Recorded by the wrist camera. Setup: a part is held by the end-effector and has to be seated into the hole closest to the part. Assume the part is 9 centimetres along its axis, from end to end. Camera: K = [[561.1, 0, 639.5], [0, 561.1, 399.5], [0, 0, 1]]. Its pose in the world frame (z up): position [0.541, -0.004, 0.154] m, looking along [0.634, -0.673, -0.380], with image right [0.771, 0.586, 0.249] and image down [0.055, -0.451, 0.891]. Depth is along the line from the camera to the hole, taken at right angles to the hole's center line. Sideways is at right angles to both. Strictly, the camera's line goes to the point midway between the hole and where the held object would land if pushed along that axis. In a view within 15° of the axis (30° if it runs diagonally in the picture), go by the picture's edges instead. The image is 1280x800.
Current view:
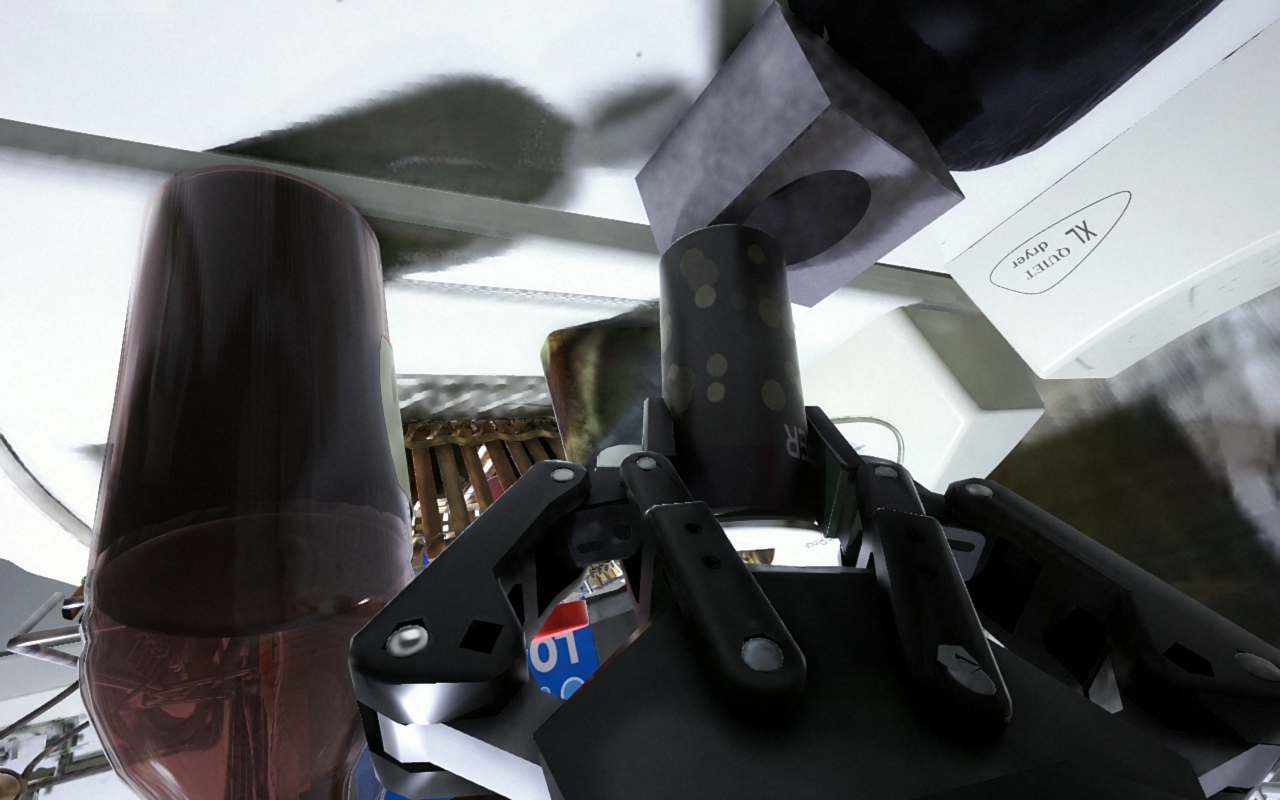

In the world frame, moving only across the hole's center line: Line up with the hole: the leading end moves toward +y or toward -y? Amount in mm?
20.4 mm +y

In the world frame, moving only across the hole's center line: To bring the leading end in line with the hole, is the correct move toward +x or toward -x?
+x

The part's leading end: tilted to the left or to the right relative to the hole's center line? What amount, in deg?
12° right

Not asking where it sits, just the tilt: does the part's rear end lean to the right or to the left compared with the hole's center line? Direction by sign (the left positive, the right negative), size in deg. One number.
12

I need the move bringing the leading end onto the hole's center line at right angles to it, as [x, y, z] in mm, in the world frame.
[22.7, 20.4, 0.0]

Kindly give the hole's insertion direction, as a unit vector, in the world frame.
[0.00, 0.00, -1.00]

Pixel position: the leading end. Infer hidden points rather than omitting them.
(720, 260)

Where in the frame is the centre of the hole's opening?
(803, 223)

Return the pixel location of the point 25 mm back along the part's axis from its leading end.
(727, 328)

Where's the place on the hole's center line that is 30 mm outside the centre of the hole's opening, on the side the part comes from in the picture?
(837, 298)

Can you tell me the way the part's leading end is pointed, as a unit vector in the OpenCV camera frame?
[-0.04, -0.93, 0.35]

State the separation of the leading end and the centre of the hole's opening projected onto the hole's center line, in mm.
5.7

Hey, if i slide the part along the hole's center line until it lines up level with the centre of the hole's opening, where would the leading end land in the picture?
(714, 247)

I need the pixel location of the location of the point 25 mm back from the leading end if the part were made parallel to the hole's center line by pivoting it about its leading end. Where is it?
(744, 325)
